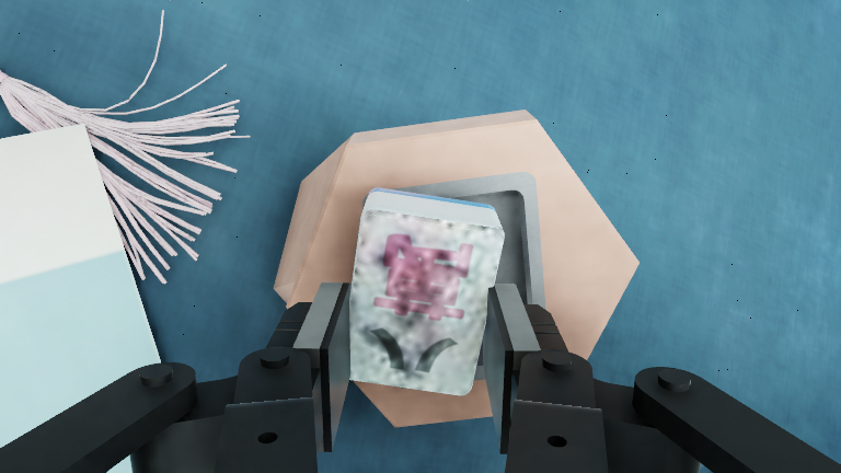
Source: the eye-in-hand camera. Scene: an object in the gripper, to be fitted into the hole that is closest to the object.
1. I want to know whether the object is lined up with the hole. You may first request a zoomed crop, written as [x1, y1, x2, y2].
[220, 40, 610, 430]
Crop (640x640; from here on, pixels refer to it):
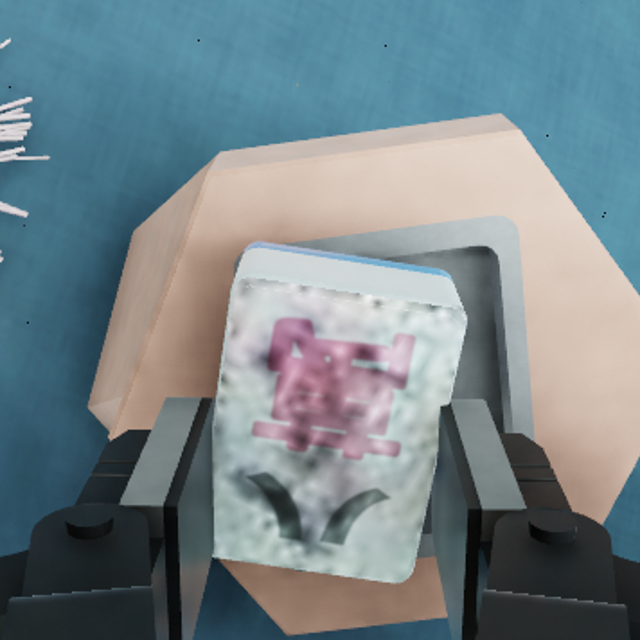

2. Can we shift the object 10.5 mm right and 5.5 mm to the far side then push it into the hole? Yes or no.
No. Twist the object 17° counterclockwise, as seen from its back end. Then make that move, and push it straight in.

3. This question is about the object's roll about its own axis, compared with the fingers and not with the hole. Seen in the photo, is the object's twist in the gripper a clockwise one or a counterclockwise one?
It's a clockwise twist.

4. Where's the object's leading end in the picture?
x=328, y=385

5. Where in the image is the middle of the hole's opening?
x=394, y=403

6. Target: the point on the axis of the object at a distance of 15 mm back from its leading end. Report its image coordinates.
x=327, y=421

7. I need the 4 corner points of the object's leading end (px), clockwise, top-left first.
x=245, y=236, x=455, y=269, x=404, y=522, x=209, y=493

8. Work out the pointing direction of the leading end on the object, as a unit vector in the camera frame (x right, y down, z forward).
[0.01, -0.29, 0.96]

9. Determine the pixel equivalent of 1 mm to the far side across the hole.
5.7

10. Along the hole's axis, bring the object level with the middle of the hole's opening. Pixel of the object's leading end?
x=328, y=375
